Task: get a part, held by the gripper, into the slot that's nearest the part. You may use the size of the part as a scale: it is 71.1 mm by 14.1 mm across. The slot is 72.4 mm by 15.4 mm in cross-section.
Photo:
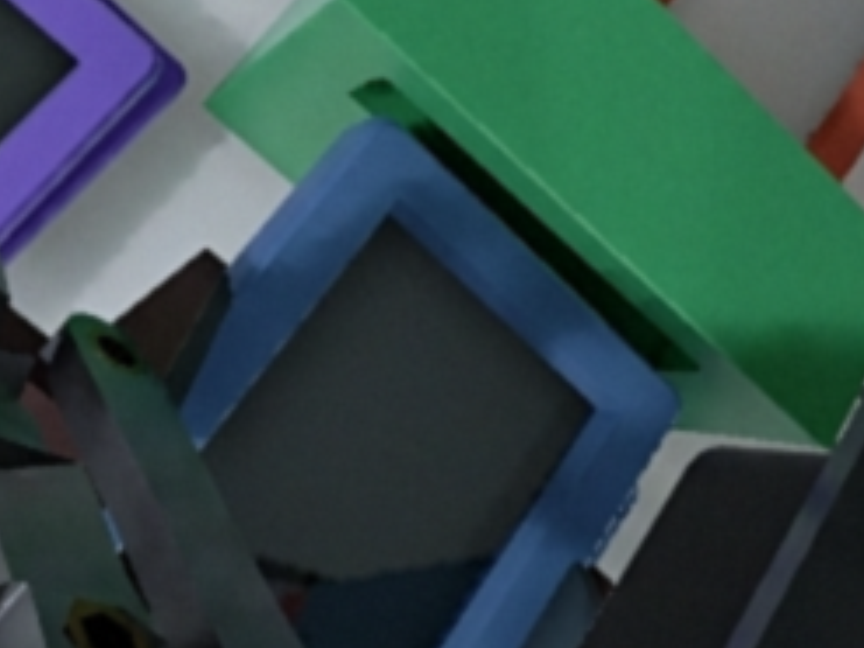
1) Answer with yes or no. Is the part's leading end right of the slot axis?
Yes
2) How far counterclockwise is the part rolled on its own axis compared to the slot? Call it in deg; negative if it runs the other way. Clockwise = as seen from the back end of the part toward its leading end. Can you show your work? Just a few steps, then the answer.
Across its leading end, its midline runs from (372, 112) to (668, 396)
Matched to the slot, that would run from (369, 113) to (671, 397)
So it's rolled about 2° clockwise
Answer: -2
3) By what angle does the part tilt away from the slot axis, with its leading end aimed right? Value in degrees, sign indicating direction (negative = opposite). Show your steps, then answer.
Leading end at (526, 260)
50 mm back along its center line: (337, 523)
If it were straight, that would be at (343, 528)
The difference has a component of 7.8 px left
At about 6.92 px/mm, that's 7.8 / 6.92 = 1.1 mm
Its back end leans asin(1.1 / 50) = 1° that way, so its leading end points right
Answer: 1
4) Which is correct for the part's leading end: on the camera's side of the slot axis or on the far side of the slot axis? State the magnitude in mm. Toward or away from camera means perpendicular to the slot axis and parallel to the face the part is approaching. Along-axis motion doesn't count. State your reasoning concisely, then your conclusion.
Leading end at (526, 260), slot at (528, 233)
Gap along the axis ≈ 3.4 mm
Pushed straight in, it lands at (537, 244)
Its miss has a component of 3.5 px away from the camera
Scale that way ≈ 2.2 px/mm
Offset = 3.5 / 2.2 = 1.6 mm
Answer: 1.6 mm to the far side
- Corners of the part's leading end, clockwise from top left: (355, 118), (389, 105), (694, 400), (644, 394)
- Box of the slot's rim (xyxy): [347, 73, 708, 373]
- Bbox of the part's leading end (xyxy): [355, 105, 694, 400]
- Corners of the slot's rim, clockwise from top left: (347, 93), (381, 73), (708, 373), (653, 370)
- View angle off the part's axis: 70°
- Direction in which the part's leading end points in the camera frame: [0.58, -0.73, 0.37]
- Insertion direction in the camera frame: [0.56, -0.74, 0.38]
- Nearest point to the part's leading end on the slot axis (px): (517, 250)
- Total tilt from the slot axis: 1°
